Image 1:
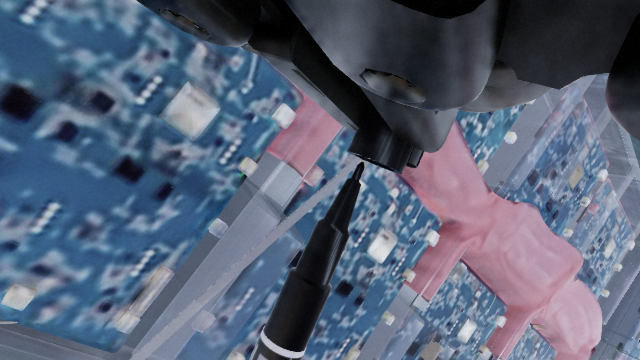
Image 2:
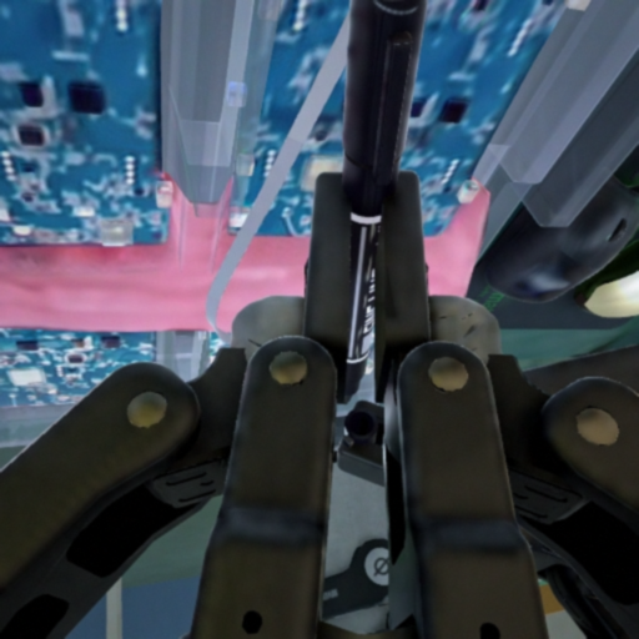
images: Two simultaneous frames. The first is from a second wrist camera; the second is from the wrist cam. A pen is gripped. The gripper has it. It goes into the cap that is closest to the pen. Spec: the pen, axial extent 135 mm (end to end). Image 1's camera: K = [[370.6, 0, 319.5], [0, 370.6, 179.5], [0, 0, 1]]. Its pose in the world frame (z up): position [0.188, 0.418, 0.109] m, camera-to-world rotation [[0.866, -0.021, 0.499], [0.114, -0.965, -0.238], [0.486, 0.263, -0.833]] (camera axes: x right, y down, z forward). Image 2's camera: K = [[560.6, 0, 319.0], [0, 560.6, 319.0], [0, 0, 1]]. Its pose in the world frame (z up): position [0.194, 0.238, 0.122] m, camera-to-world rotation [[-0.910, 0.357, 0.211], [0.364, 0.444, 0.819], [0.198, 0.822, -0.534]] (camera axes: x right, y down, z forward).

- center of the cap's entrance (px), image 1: (374, 162)
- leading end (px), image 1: (363, 161)
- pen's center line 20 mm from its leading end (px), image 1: (323, 249)
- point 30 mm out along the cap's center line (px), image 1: (310, 310)
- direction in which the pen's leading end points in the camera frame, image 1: [0.41, -0.91, -0.01]
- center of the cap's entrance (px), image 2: (361, 423)
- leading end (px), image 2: (345, 403)
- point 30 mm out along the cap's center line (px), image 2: (367, 385)
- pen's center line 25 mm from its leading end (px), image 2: (349, 370)
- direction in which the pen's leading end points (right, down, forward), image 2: [0.00, 0.51, 0.86]
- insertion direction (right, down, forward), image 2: [0.01, 0.51, 0.86]
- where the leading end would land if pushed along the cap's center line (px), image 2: (345, 403)
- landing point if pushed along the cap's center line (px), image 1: (363, 161)

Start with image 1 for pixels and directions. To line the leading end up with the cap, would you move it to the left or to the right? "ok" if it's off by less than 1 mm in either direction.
right

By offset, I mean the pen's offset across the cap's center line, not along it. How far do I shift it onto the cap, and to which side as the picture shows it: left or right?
2.1 mm to the right

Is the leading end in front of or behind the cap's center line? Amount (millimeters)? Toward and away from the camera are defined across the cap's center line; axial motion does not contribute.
behind, 8.2 mm

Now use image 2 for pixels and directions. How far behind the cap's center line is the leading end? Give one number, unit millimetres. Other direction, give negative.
6.1

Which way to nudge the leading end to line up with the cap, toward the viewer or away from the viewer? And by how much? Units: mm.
toward, 6.1 mm
